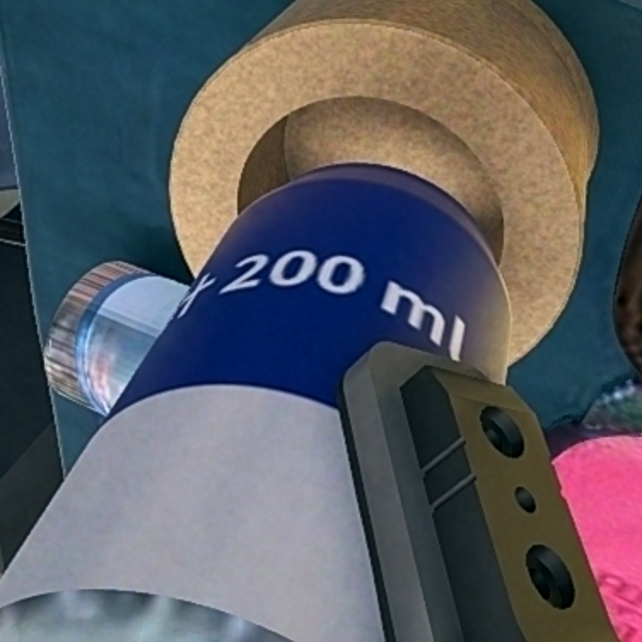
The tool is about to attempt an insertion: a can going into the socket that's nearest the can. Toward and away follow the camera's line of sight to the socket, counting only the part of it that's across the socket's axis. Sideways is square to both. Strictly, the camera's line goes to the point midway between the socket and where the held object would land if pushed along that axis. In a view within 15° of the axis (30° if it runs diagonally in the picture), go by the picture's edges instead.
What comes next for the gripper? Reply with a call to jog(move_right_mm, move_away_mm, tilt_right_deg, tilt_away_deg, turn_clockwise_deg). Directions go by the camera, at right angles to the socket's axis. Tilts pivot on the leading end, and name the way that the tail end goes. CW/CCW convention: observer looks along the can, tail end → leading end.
jog(-4.9, -1.2, -2, -2, 0)
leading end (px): (370, 275)
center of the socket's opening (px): (366, 224)
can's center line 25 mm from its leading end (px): (340, 356)
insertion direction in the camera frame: [0.22, -0.40, 0.89]
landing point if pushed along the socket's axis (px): (386, 239)
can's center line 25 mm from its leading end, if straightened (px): (337, 350)
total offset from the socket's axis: 5.1 mm
